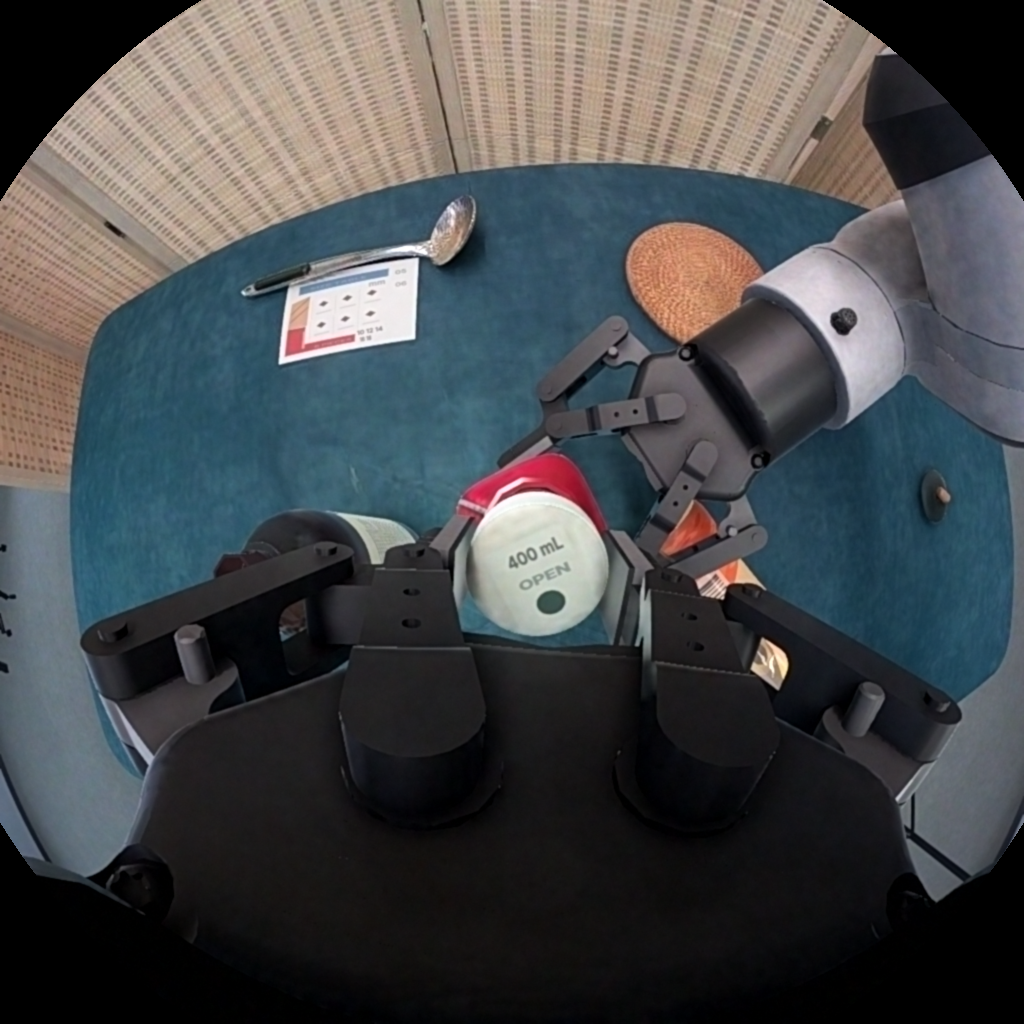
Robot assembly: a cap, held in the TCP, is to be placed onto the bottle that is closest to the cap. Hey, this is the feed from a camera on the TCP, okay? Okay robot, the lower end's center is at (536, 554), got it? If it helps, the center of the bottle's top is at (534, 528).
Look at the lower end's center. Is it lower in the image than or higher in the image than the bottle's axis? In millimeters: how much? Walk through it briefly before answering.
Lower end at (536, 554), bottle at (534, 528)
Gap along the axis ≈ 7.3 mm
Pushed straight on, it lands at (536, 553)
Its miss has a component of 25.3 px toward the bottom of the picture
Scale that way ≈ 3.0 px/mm
Offset = 25.3 / 3.0 = 8.4 mm
=> 8.4 mm lower
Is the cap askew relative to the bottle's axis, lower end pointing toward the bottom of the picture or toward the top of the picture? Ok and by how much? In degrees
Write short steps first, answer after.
Lower end at (536, 554)
10 mm back along its center line: (536, 565)
If it were straight, that would be at (536, 556)
The difference has a component of 9.3 px toward the bottom of the picture
At about 3.41 px/mm, that's 9.3 / 3.41 = 2.7 mm
Its back end leans asin(2.7 / 10) = 16° that way, so its lower end points toward the top of the picture
=> 16° up
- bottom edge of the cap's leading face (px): (535, 612)
